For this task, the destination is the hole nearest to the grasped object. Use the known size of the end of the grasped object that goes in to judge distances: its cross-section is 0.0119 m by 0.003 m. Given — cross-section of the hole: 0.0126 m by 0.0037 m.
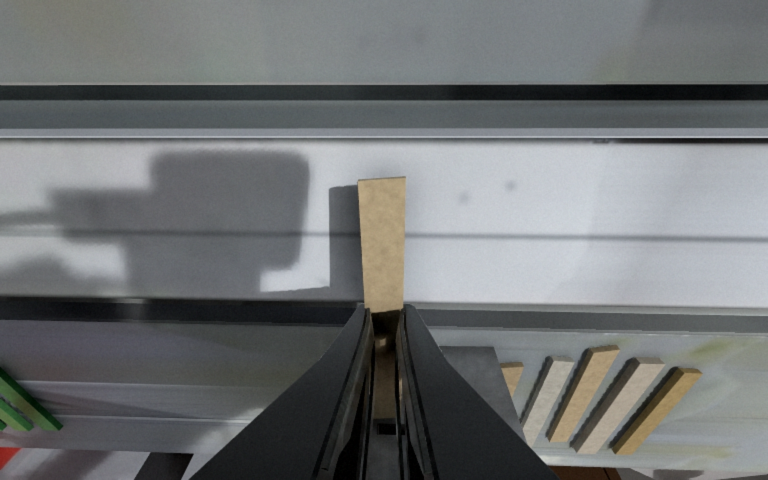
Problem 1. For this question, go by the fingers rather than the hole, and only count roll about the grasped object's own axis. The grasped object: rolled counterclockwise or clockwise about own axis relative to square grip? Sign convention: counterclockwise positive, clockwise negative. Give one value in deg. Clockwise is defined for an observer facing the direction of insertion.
-1
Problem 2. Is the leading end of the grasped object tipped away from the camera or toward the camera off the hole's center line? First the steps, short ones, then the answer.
If it were straight, the grasped object would be seen about 27° from end-on
It's seen about 38° from end-on
Its tail end leans 38 - 27 = 11° away from the camera, so its leading end points toward the camera
=> Toward
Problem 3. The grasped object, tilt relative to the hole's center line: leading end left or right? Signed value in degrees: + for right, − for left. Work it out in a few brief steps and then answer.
Leading end at (385, 415)
50 mm back along its center line: (382, 304)
If it were straight, that would be at (383, 324)
The difference has a component of 0.9 px left
At about 3.24 px/mm, that's 0.9 / 3.24 = 0.3 mm
Its tail end leans asin(0.3 / 50) = 0° that way
=> 0
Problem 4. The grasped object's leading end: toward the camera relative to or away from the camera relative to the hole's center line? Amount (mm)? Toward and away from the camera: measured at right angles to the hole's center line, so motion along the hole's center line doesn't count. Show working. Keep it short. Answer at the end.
Leading end at (385, 415), hole at (394, 429)
Gap along the axis ≈ 2.6 mm
Pushed straight in, it lands at (386, 419)
Its miss has a component of 10.1 px away from the camera
Scale that way ≈ 2.76 px/mm
Offset = 10.1 / 2.76 = 3.7 mm
=> Away, 3.7 mm
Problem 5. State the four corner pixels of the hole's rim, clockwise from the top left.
(378, 423), (411, 424), (411, 434), (378, 434)
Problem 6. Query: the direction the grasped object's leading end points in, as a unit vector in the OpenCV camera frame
[0.02, 0.93, 0.36]
